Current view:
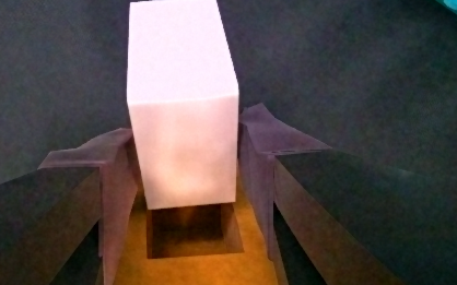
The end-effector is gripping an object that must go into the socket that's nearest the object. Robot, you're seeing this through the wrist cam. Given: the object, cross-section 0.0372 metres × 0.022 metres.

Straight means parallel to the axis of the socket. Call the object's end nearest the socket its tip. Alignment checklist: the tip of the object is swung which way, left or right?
right
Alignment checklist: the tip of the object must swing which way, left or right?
left
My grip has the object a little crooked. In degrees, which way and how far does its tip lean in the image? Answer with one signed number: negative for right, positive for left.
-2°
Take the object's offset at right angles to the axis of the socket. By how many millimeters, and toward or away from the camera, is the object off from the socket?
8.8 mm away from the camera.
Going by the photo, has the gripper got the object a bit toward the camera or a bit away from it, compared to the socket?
A bit away from the camera, 8.8 mm.
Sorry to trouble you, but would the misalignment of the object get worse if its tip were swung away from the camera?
Yes
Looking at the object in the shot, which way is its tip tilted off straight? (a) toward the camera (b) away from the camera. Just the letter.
b
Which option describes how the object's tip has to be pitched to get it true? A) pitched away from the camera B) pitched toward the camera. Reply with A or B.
B
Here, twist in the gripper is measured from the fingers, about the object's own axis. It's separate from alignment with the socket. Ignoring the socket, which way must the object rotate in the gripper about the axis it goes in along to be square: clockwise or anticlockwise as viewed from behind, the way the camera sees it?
clockwise
